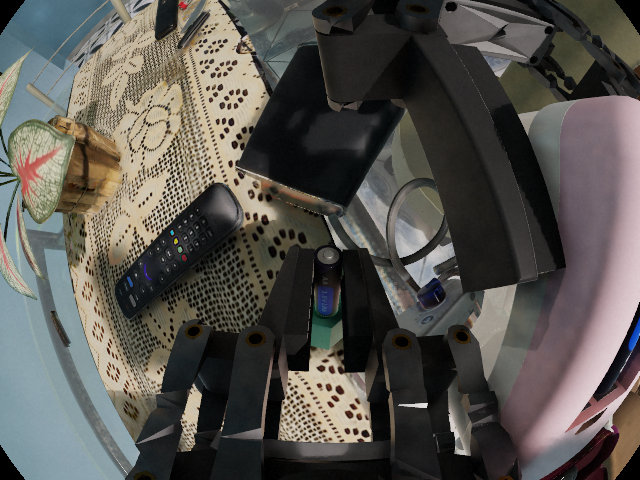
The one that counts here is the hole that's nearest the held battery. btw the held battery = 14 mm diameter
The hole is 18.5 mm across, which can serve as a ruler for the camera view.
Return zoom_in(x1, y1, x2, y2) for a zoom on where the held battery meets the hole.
zoom_in(290, 230, 400, 340)
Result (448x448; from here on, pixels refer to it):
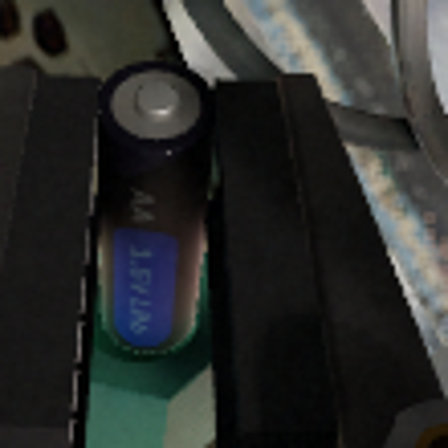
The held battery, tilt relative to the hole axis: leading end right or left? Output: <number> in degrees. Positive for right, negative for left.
+1.2
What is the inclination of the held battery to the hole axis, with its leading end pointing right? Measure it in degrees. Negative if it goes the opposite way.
+1.2
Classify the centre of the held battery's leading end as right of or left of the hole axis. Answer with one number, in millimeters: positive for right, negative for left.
+2
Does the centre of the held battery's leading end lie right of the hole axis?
Yes
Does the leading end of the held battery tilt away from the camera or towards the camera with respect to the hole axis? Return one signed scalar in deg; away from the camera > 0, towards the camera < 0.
+5.7
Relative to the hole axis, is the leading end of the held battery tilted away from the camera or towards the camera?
Away
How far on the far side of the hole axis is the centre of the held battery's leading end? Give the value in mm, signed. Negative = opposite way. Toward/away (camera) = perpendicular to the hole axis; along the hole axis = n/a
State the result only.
-2
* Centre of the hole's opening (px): (138, 311)
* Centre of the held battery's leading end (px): (148, 314)
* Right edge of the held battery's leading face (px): (195, 317)
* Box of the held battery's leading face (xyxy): [101, 274, 195, 356]
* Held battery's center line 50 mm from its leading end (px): (156, 97)
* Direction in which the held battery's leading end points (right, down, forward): [0.00, 0.69, 0.72]
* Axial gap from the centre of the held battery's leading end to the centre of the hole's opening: 3 mm
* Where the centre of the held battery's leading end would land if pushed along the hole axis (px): (147, 324)
